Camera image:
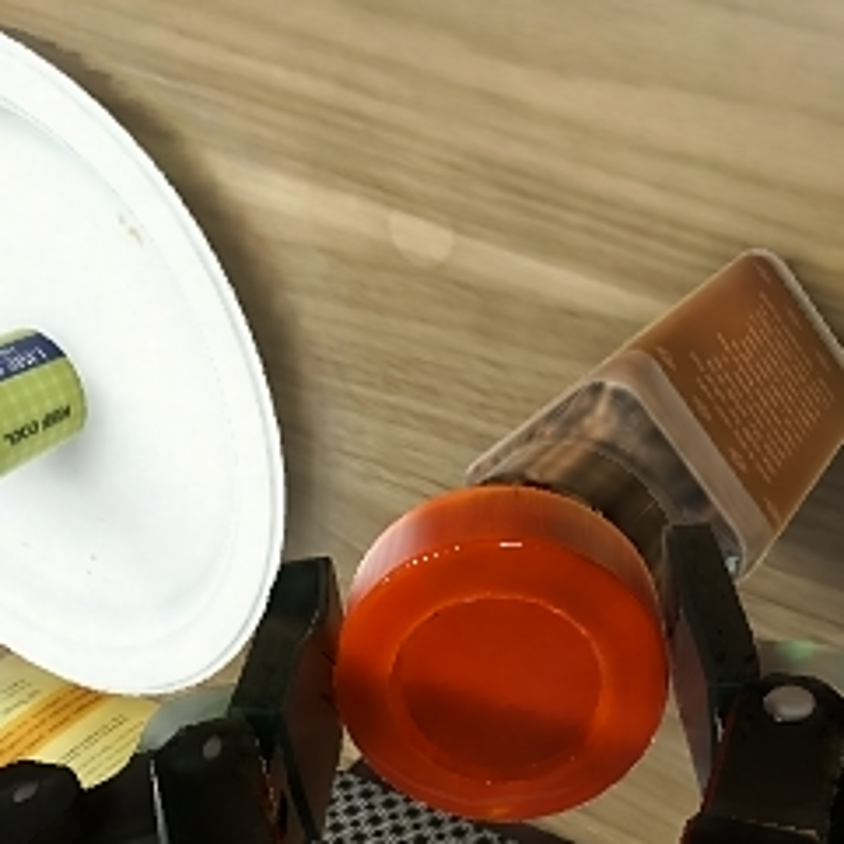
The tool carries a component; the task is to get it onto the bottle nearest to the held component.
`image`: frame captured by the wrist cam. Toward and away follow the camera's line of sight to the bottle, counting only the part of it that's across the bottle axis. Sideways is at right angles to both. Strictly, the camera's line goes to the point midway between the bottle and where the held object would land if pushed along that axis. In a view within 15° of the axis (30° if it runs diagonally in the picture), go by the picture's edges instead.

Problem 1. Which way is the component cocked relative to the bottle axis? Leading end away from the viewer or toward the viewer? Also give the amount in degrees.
19 degrees away

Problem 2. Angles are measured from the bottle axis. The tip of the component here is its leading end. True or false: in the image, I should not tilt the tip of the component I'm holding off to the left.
True

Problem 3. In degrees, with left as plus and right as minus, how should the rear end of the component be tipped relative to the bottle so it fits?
+19°

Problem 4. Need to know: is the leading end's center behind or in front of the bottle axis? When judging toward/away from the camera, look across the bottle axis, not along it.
In front

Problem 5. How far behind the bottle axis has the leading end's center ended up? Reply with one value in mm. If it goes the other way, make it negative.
-5.8

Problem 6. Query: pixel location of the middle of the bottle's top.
[541, 580]

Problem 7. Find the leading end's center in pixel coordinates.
[502, 631]

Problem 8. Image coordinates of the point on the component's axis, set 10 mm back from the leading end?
[500, 667]

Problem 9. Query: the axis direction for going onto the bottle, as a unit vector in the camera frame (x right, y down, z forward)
[0.50, -0.49, 0.71]

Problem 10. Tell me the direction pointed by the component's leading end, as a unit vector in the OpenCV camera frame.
[0.07, -0.50, 0.87]

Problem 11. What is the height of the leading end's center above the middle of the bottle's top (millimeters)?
21.6

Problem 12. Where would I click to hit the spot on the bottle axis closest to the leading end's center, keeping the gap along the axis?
[475, 647]

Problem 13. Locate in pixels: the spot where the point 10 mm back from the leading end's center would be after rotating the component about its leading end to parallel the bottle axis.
[467, 666]

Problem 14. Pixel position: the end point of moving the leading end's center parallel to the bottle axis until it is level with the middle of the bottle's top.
[567, 564]
